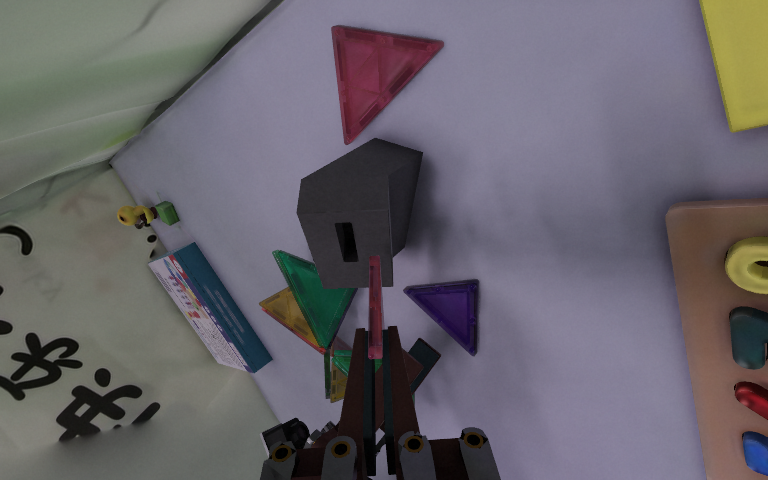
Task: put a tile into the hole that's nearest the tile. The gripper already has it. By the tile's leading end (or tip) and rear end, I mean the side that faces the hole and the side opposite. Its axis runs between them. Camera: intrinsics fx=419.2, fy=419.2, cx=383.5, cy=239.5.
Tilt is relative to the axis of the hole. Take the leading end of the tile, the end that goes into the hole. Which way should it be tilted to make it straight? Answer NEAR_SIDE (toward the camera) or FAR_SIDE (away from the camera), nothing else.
FAR_SIDE
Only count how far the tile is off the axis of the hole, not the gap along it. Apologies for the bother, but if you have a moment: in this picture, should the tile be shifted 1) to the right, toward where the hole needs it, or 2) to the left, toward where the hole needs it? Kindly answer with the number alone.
2
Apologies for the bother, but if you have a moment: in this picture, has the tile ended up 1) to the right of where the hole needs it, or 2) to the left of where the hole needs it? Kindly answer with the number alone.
1
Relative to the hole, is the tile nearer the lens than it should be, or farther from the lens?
Nearer
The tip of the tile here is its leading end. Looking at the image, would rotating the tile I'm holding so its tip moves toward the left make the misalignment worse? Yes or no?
Yes
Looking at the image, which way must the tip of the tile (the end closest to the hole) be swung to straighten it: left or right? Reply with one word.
right
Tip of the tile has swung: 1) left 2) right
1
